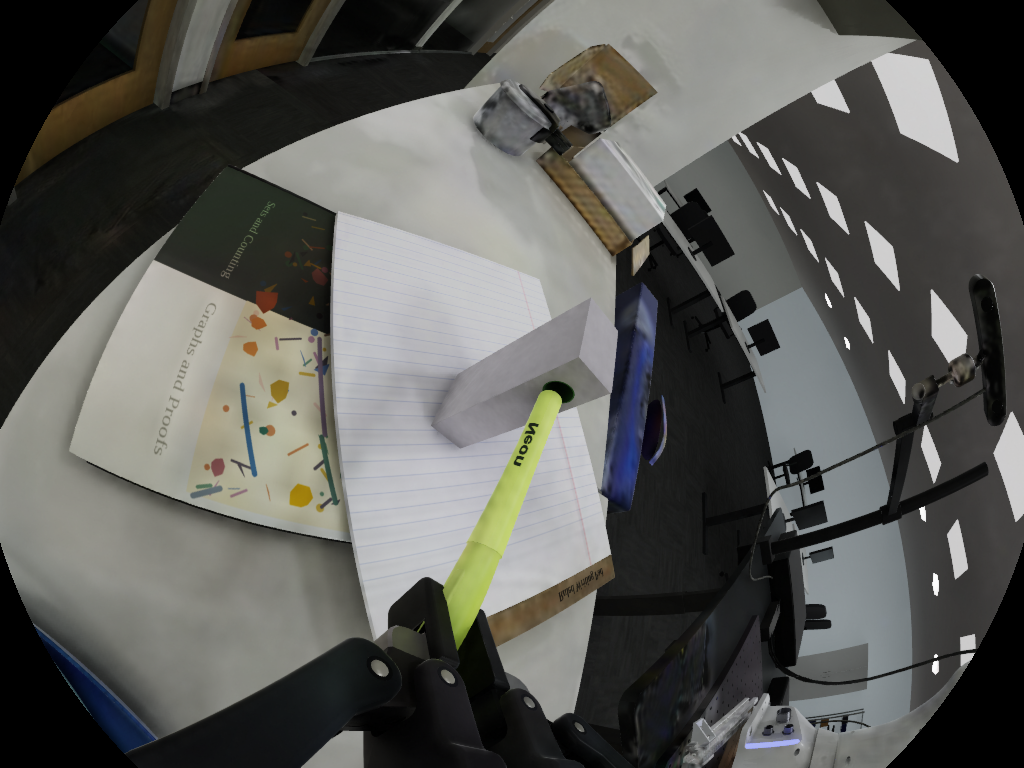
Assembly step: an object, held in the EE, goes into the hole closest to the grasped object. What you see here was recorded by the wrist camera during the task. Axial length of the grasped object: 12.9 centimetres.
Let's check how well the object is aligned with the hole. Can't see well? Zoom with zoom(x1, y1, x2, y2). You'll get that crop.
zoom(500, 360, 630, 490)
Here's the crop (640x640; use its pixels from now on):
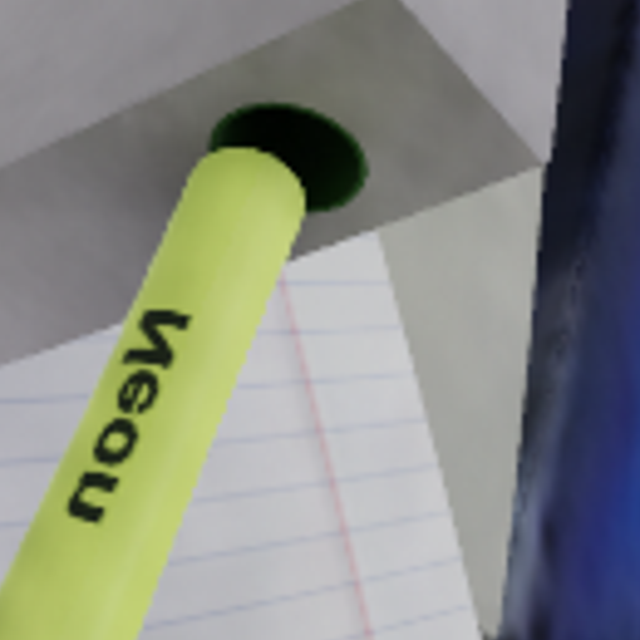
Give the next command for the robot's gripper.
Swing the object's back end 6° to the right, pivoting on its leading end. Shift the object 0.25 cm to the right and 0.15 cm nearer to the camera. Then slide it straight in.
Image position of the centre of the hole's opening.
(287, 160)
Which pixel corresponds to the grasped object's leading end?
(254, 179)
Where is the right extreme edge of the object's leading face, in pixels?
(308, 198)
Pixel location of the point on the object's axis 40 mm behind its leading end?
(99, 528)
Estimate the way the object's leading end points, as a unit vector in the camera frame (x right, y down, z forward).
[0.37, -0.66, 0.65]
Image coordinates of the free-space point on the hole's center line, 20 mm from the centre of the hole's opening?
(243, 328)
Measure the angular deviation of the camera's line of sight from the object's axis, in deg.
48°
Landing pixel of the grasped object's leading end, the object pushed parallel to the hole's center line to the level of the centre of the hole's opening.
(258, 163)
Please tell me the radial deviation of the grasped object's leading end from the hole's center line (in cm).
0.29 cm
